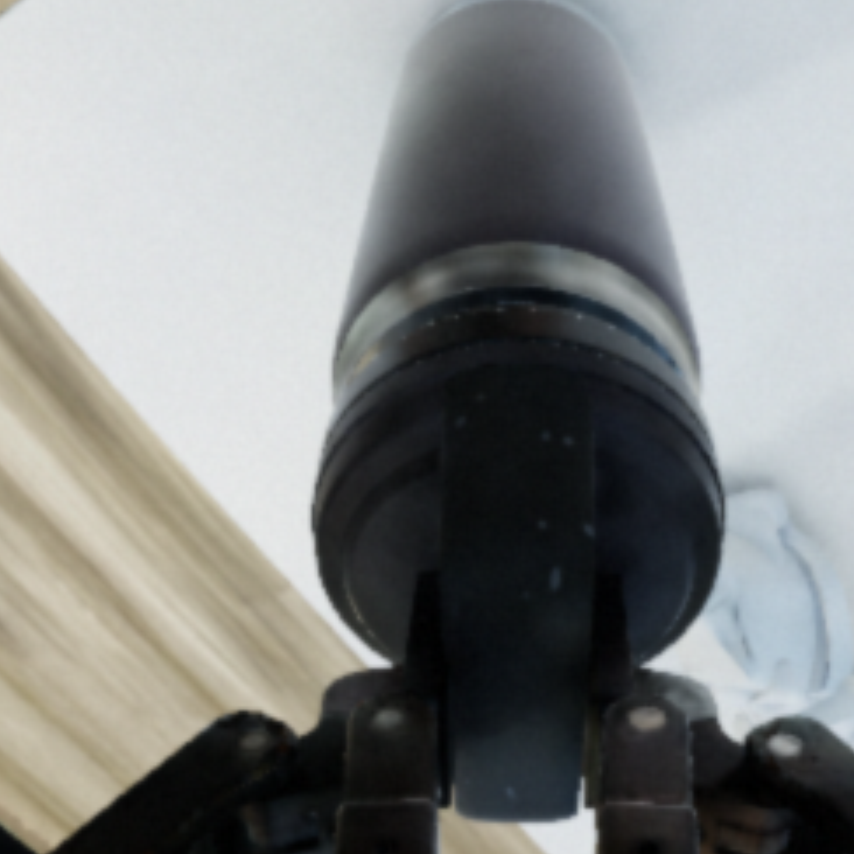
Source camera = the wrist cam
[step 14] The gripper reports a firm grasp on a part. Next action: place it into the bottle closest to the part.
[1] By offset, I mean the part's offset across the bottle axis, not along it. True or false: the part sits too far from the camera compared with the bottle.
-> False
